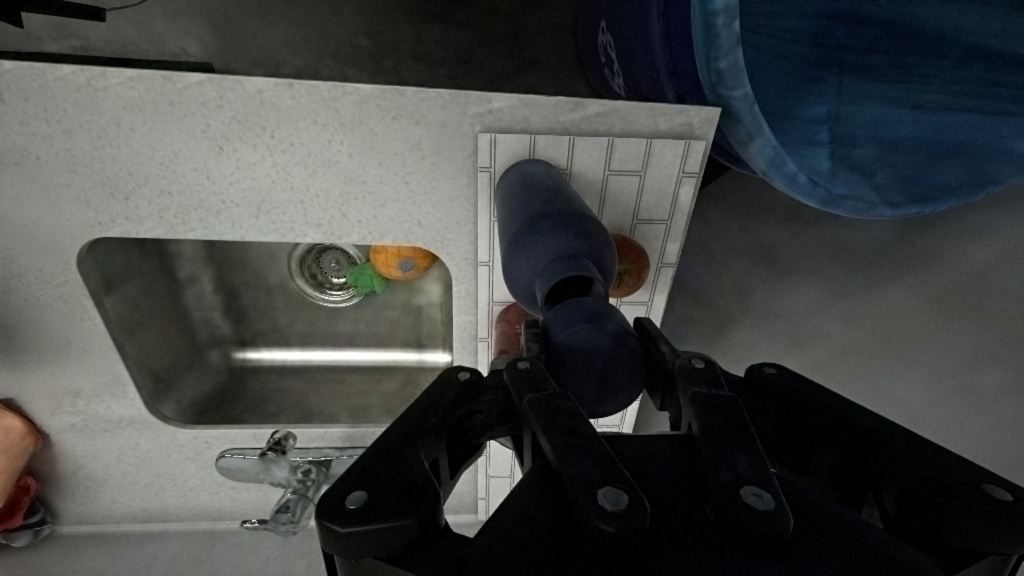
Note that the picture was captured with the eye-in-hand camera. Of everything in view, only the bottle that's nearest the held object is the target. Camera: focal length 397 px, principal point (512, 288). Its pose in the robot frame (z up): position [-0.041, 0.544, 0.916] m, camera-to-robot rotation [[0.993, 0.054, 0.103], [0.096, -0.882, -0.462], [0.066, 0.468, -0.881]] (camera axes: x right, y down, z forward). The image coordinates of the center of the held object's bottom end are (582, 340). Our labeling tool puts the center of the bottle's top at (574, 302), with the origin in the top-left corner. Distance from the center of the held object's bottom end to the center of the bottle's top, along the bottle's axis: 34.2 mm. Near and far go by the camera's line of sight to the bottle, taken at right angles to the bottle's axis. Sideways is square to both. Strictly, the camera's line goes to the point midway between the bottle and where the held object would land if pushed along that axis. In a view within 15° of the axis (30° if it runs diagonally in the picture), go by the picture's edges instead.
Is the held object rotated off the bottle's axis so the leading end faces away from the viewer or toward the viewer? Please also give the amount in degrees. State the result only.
away, 9.4°
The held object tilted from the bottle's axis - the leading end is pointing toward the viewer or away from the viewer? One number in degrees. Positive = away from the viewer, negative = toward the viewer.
+9.4
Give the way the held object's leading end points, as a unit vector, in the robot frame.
[0.08, -0.14, -0.99]
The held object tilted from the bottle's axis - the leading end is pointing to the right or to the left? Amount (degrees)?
right, 0.2°
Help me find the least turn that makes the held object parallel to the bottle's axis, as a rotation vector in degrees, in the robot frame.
[8, 5, 0]
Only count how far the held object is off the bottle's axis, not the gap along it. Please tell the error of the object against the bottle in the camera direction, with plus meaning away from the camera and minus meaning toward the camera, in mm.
-2 mm
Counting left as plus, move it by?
-3 mm
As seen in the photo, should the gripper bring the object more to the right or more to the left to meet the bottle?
It should bring it more to the right.
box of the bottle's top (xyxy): [540, 271, 609, 332]
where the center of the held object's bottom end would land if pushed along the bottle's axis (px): (567, 302)
